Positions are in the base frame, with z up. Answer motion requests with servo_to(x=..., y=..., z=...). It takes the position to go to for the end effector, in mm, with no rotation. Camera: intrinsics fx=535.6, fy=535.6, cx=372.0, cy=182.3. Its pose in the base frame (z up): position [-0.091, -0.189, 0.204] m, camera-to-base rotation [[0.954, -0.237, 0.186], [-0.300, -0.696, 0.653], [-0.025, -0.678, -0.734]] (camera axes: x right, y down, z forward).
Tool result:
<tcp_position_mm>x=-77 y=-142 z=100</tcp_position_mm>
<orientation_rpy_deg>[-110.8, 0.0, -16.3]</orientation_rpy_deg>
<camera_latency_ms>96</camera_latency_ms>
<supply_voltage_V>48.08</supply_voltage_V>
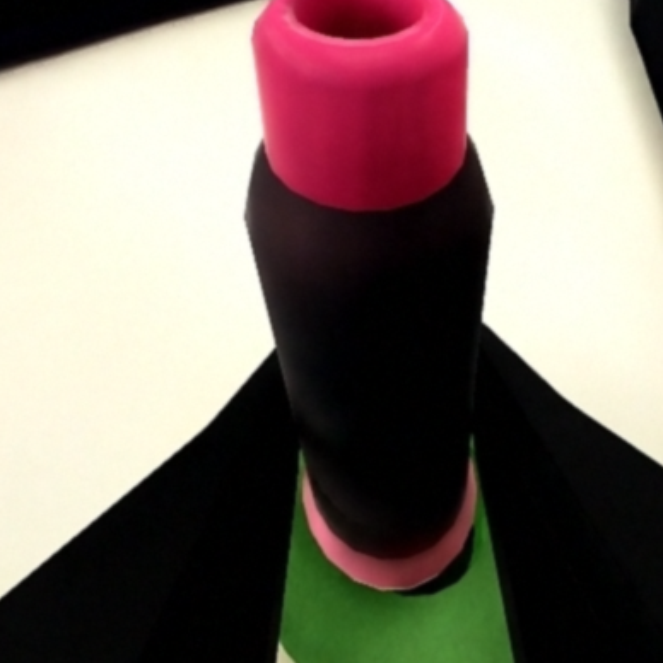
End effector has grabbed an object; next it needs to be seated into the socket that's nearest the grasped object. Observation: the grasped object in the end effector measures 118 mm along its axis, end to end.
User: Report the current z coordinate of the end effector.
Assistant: 100 mm
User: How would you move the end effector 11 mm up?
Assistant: servo_to(x=-77, y=-142, z=111)
